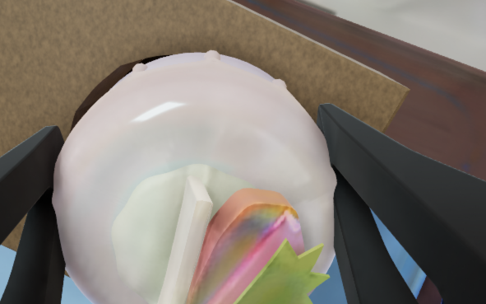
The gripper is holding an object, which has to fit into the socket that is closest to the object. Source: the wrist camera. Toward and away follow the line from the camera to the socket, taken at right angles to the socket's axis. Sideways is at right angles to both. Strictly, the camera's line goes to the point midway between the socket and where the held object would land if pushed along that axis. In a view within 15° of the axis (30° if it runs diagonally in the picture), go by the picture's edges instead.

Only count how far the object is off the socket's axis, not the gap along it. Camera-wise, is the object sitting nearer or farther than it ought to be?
nearer
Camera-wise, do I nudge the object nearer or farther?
farther
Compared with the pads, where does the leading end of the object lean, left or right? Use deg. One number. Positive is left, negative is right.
0
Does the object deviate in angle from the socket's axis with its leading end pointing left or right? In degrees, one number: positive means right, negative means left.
-8
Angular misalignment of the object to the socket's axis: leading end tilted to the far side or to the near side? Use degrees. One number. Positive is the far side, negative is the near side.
0
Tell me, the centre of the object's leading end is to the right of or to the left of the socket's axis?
right
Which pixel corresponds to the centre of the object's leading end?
(198, 170)
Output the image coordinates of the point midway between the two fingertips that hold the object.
(190, 136)
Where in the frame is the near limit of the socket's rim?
(231, 67)
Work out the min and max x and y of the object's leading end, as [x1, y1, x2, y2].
[81, 52, 315, 270]
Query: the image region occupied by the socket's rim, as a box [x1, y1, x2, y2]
[66, 54, 294, 275]
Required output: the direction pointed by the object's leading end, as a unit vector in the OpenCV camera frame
[-0.01, -0.35, 0.94]
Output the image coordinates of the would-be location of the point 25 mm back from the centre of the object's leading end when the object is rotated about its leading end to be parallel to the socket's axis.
(183, 203)
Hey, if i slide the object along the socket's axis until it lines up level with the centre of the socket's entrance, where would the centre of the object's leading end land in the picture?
(201, 165)
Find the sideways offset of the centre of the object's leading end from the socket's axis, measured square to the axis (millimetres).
7.5
